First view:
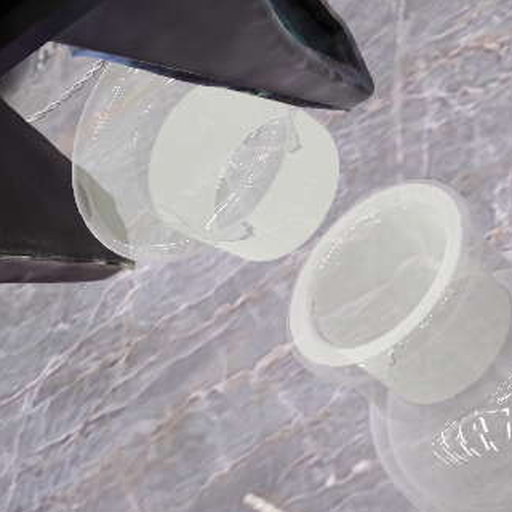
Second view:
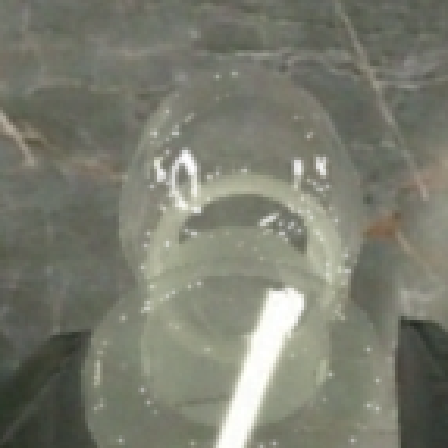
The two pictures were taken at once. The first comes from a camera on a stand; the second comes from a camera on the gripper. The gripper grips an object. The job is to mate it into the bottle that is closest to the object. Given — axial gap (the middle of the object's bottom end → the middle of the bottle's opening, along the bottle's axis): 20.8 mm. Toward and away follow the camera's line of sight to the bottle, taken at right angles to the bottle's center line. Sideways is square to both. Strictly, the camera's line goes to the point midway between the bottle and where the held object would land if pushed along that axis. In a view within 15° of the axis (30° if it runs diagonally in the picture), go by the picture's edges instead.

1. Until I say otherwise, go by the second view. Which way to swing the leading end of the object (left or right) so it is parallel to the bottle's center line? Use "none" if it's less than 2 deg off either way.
none

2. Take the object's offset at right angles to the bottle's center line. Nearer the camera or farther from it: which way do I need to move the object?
Farther from it.

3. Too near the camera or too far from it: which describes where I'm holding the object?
Too near the camera.

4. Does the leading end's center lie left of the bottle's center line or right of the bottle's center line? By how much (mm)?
left, 2 mm

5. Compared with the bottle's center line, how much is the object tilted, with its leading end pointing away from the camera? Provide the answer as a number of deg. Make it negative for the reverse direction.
-15

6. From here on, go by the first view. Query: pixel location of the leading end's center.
(275, 187)

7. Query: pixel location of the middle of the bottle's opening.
(374, 273)

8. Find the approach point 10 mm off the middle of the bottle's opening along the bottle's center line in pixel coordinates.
(332, 236)

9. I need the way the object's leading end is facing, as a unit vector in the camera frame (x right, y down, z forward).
[0.62, 0.30, 0.72]

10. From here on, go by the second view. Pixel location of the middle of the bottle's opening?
(245, 270)

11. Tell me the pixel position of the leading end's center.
(235, 294)

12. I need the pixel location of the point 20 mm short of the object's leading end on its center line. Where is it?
(235, 383)

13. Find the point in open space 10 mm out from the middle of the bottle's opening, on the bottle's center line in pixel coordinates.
(246, 290)

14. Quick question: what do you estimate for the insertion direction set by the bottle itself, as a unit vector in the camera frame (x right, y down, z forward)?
[-0.01, -0.21, 0.98]

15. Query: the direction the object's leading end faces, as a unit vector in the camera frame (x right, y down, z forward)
[-0.01, -0.45, 0.89]

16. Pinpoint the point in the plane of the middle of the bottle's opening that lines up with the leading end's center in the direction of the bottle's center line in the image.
(234, 252)

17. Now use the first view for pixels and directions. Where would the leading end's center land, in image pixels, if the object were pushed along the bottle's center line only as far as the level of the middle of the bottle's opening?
(363, 264)
